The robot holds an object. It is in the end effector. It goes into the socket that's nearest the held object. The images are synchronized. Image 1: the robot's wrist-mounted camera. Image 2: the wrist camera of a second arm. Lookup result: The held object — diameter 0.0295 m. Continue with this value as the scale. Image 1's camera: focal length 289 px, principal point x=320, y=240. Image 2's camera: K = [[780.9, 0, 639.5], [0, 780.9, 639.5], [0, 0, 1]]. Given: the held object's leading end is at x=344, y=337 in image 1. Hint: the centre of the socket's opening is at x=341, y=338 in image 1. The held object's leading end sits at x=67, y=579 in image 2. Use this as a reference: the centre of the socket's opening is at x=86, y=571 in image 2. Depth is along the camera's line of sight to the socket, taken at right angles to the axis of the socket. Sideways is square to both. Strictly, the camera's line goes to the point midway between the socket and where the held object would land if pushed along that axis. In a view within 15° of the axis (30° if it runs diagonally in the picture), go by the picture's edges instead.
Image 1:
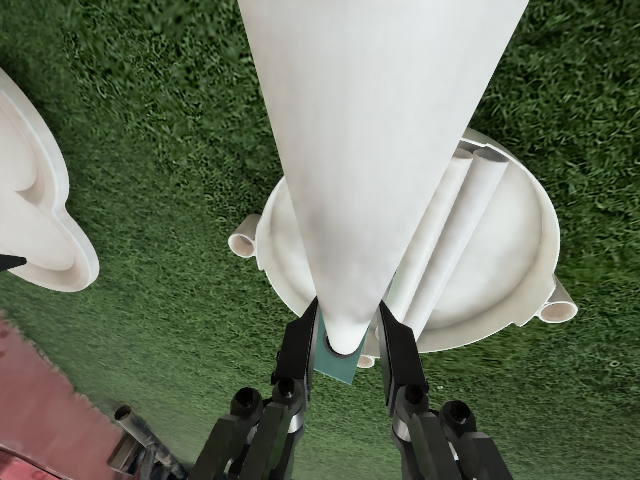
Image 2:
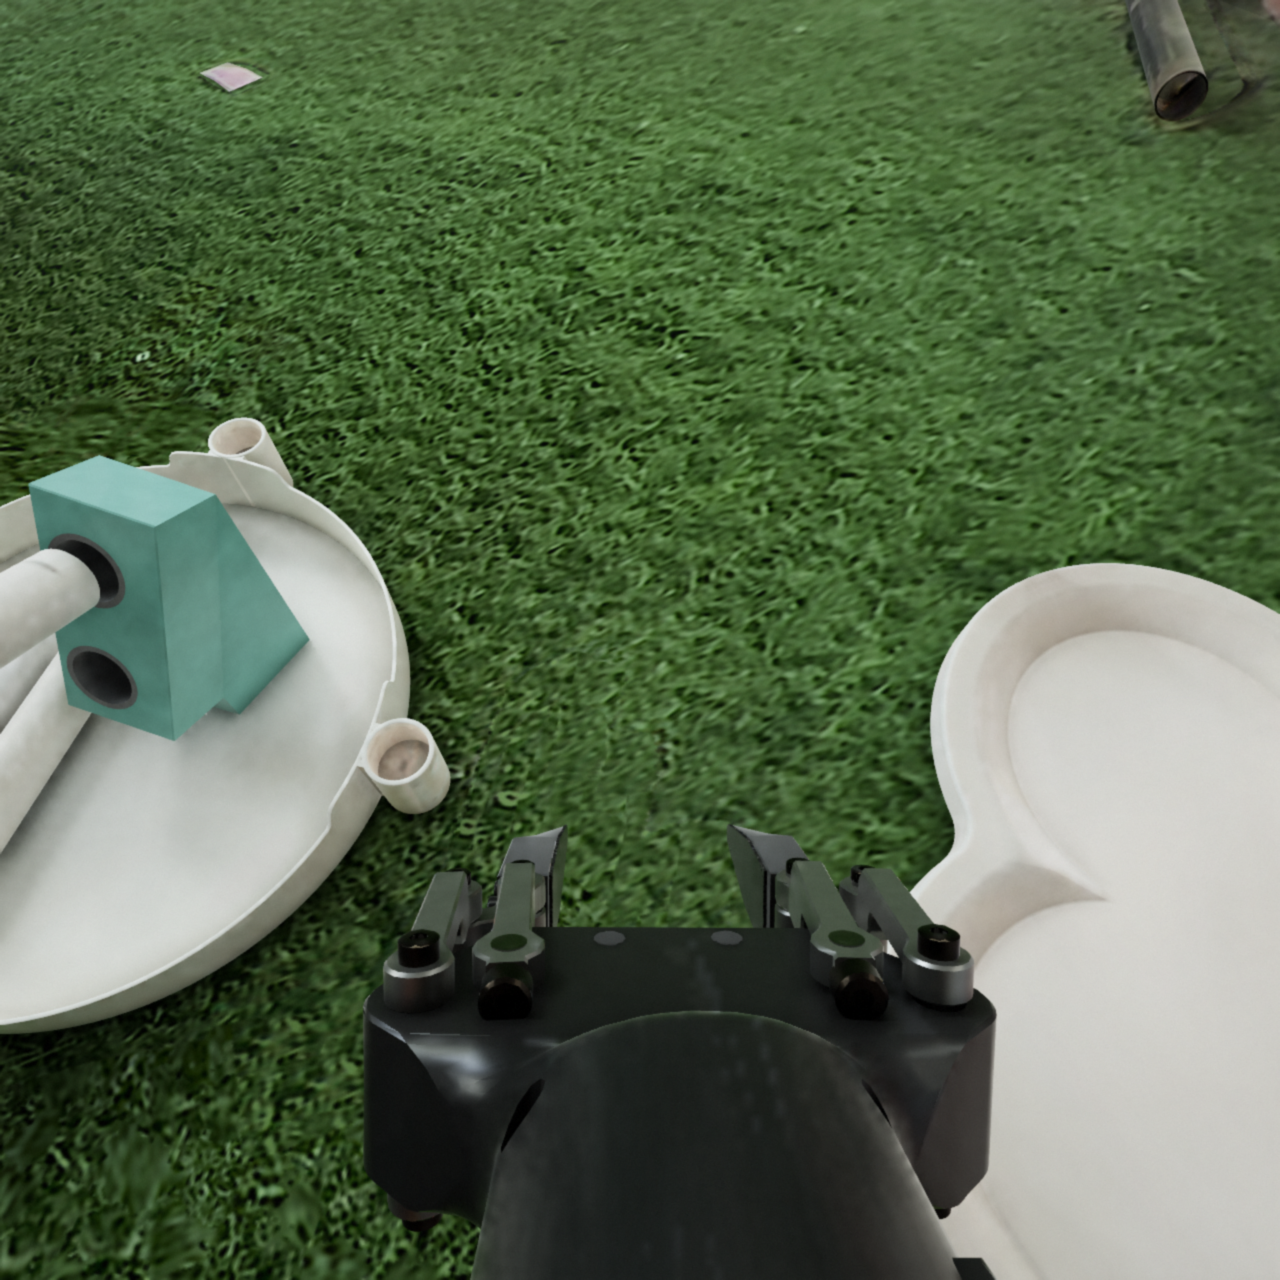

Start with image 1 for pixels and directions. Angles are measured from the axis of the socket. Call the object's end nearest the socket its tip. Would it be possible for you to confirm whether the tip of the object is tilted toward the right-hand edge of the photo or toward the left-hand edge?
It is tilted toward the right-hand edge.
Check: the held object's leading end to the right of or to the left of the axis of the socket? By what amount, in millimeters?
2.2 mm right
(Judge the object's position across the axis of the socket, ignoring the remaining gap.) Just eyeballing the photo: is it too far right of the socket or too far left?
It's too far right.
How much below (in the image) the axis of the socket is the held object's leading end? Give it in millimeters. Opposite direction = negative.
0.2
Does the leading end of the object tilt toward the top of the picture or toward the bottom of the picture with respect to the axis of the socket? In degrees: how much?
1° down
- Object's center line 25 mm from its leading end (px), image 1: x=344, y=333
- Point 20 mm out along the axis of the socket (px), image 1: x=342, y=335
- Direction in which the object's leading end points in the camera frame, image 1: [0.06, 0.44, 0.90]
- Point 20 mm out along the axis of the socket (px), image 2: x=48, y=592
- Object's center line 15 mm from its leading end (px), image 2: x=39, y=596
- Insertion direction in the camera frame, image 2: [0.19, -0.51, 0.84]
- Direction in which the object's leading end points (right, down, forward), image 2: [0.13, -0.52, 0.84]
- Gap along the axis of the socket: 8.2 mm
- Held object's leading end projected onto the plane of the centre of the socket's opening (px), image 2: x=82, y=571
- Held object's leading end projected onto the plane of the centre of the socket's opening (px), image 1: x=343, y=338
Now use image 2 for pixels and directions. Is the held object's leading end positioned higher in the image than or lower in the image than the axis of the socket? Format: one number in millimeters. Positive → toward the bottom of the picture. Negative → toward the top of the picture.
-1.0
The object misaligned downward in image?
No
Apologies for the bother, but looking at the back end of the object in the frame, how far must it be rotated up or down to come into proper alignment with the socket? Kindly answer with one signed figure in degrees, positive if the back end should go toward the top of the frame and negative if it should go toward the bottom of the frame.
+2°
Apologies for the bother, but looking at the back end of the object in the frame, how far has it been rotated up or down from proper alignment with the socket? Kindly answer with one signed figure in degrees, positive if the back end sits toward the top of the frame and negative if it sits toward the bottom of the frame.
-2°
